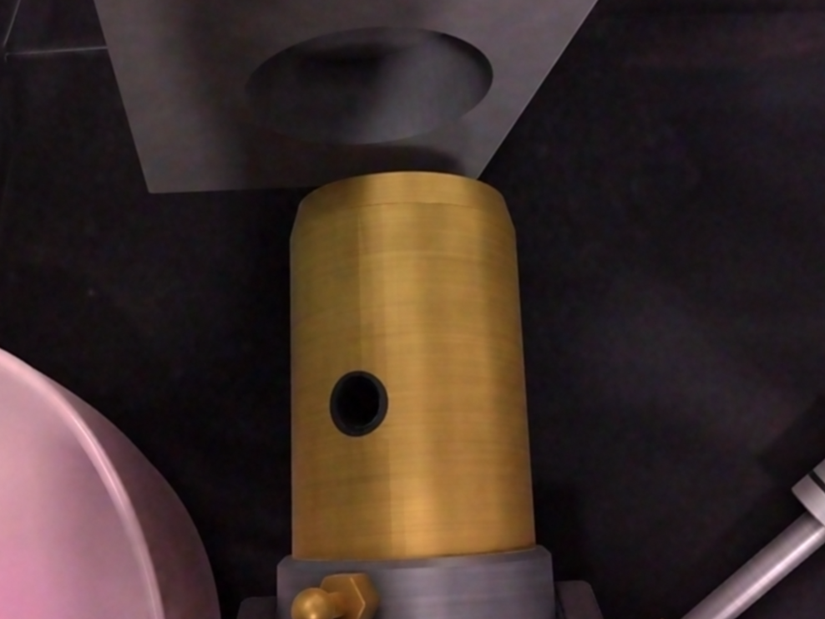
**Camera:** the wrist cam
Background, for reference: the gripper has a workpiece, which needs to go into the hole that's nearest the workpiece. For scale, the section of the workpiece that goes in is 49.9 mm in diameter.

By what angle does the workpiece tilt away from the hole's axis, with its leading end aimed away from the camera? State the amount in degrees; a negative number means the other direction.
0
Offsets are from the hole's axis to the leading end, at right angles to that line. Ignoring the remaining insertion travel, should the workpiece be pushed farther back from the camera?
No.
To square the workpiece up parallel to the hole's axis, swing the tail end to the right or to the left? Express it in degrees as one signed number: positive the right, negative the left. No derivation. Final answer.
4
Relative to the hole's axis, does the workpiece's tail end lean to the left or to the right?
Left
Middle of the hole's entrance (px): (369, 93)
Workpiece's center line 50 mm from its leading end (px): (410, 431)
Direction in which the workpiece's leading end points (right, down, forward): [-0.04, -0.98, 0.22]
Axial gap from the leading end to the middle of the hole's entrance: 21 mm
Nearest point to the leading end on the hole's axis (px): (380, 186)
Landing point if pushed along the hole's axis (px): (391, 121)
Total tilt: 4 degrees
